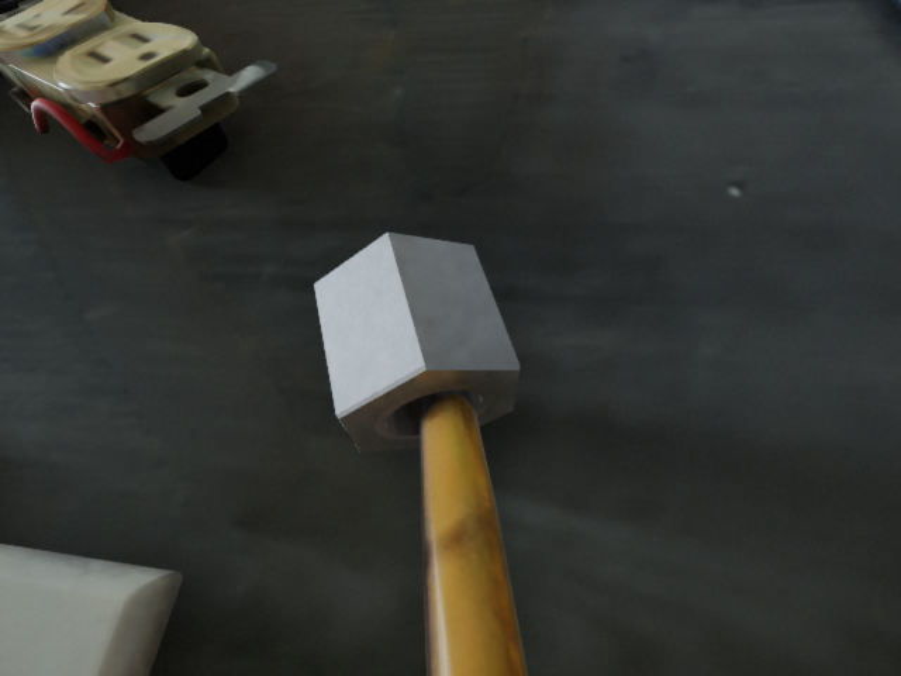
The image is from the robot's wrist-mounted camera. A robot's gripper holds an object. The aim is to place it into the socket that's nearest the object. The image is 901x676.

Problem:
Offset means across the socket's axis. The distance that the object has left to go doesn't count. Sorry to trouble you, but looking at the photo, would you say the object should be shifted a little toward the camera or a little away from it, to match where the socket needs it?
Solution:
away

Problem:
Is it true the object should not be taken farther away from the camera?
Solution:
No

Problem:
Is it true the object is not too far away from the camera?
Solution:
Yes

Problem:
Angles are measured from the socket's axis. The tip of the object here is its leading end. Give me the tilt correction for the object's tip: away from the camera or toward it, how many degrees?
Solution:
Toward the camera, 18°

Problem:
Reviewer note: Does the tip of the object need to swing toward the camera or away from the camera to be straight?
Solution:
The tip needs to swing 18° toward the camera.

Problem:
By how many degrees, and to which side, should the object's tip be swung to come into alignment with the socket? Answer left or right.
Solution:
8 degrees, left

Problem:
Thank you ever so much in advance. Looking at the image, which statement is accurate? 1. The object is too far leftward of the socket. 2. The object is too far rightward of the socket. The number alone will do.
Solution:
2
